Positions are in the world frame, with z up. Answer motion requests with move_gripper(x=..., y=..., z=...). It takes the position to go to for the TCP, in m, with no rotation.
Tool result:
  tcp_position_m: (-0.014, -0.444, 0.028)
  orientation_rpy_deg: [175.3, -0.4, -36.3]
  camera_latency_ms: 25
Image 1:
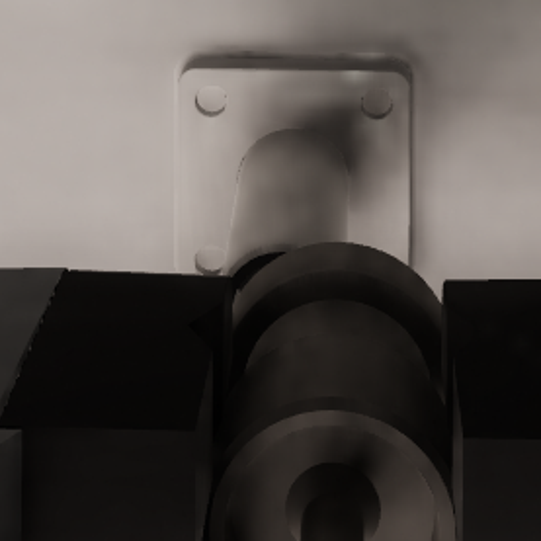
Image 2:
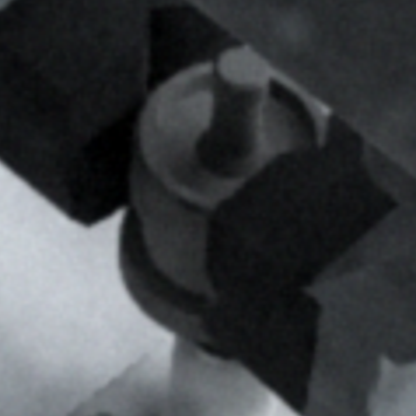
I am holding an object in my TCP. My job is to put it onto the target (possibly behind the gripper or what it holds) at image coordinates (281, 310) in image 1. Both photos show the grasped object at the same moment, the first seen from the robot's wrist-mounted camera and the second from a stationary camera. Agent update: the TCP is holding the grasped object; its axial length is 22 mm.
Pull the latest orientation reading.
[175.3, -0.4, -36.3]

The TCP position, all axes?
(-0.014, -0.444, 0.028)

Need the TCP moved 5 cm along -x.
move_gripper(x=-0.064, y=-0.444, z=0.028)

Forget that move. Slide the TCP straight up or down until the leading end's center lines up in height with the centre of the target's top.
move_gripper(x=-0.014, y=-0.444, z=0.027)
